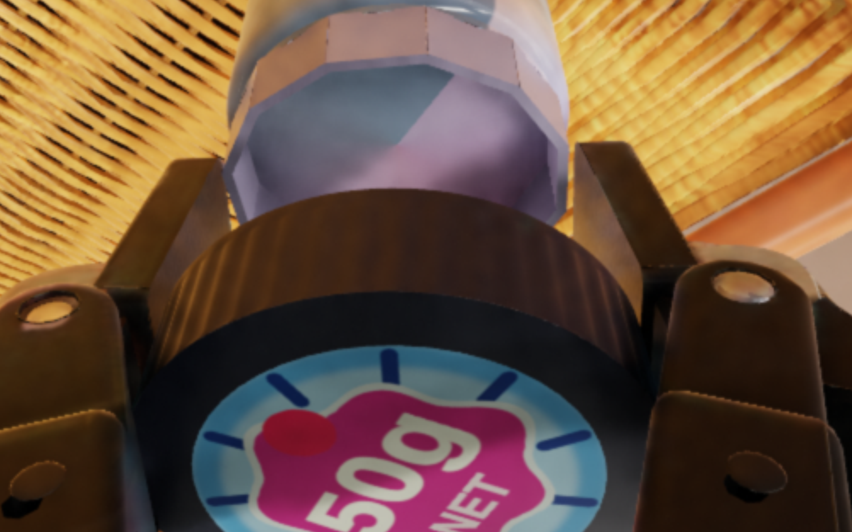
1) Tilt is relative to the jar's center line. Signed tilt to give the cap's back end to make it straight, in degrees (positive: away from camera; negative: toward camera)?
+8°
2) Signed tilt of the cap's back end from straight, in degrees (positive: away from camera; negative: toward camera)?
-8°
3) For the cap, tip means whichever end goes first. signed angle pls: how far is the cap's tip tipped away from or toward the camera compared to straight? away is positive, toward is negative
+8°
